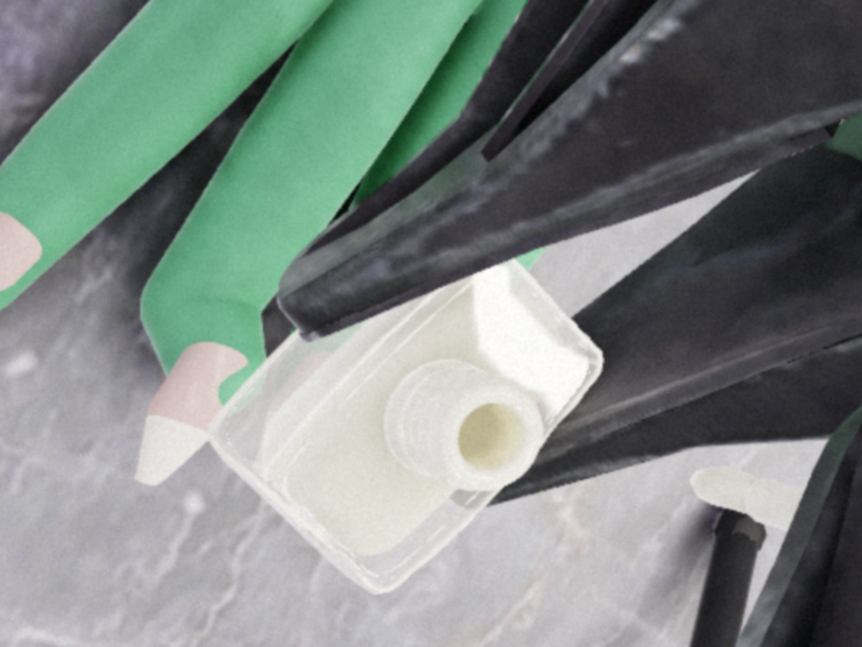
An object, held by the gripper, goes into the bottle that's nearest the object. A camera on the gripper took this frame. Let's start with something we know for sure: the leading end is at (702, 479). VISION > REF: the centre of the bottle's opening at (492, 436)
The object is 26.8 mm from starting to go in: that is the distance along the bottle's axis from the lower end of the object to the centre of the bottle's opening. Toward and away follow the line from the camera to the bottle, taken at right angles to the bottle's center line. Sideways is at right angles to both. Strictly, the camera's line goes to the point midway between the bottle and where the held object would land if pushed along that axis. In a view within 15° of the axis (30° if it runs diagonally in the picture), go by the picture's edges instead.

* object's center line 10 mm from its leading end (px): (761, 498)
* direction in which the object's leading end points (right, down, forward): [-0.53, -0.02, 0.85]
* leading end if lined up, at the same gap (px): (611, 476)
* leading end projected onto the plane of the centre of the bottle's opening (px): (575, 440)
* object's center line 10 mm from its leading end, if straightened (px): (759, 496)
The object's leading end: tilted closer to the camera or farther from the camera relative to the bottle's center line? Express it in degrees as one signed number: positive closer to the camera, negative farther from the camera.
1
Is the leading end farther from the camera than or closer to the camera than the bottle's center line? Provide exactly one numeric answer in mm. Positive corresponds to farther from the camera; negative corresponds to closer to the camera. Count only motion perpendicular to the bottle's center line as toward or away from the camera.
8.7
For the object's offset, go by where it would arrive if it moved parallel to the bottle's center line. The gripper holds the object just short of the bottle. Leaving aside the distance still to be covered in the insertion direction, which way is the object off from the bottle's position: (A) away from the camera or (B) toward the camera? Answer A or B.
A
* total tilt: 2°
